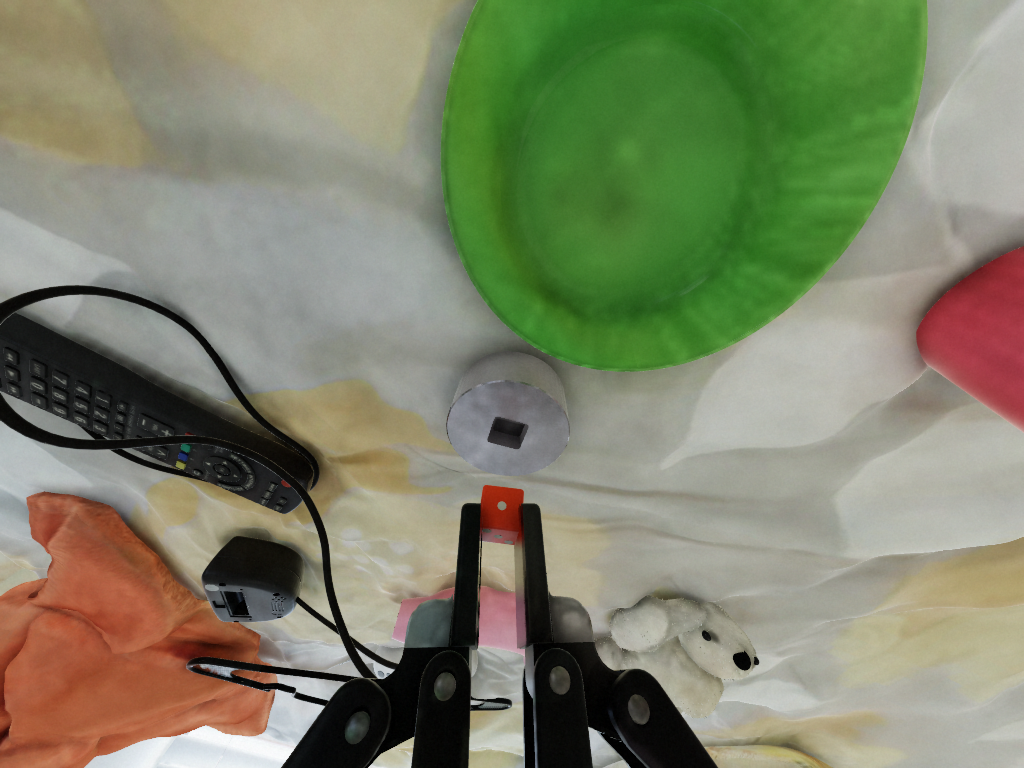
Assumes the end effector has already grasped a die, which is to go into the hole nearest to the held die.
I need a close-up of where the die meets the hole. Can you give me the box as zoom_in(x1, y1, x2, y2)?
zoom_in(400, 390, 600, 590)
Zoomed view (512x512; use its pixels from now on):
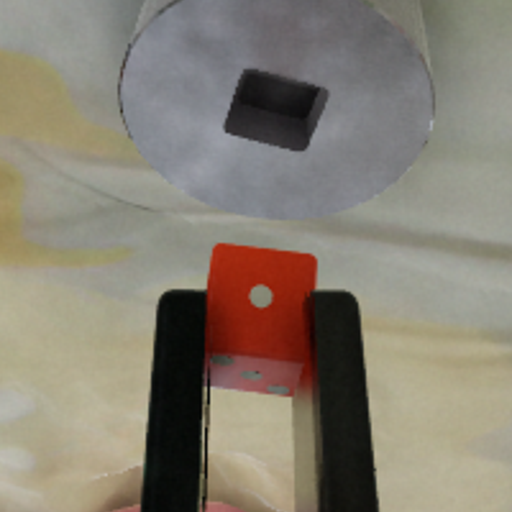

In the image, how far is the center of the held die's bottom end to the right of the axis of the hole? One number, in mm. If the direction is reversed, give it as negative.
+0.3

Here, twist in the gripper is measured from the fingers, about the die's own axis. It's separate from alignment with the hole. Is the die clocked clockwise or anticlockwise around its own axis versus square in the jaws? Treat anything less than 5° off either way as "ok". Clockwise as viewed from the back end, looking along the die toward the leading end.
ok

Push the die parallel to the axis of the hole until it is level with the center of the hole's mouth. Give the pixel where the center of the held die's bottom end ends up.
(276, 120)

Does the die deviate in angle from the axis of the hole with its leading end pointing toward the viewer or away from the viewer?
Toward

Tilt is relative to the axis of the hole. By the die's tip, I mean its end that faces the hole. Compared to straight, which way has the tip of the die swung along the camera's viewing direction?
Toward the camera

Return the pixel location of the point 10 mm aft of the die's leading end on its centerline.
(255, 335)

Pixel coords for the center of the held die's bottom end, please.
(262, 268)

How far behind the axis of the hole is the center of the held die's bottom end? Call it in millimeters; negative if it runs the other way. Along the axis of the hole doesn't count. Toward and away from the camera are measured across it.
+2.1

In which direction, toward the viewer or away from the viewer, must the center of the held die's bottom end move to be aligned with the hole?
Toward

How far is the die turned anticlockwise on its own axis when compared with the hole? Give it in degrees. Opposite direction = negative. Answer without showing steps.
+10

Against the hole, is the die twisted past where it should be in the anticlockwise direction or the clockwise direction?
anticlockwise

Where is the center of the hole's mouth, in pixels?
(275, 111)

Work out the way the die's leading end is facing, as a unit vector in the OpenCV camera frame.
[0.08, -0.70, 0.71]
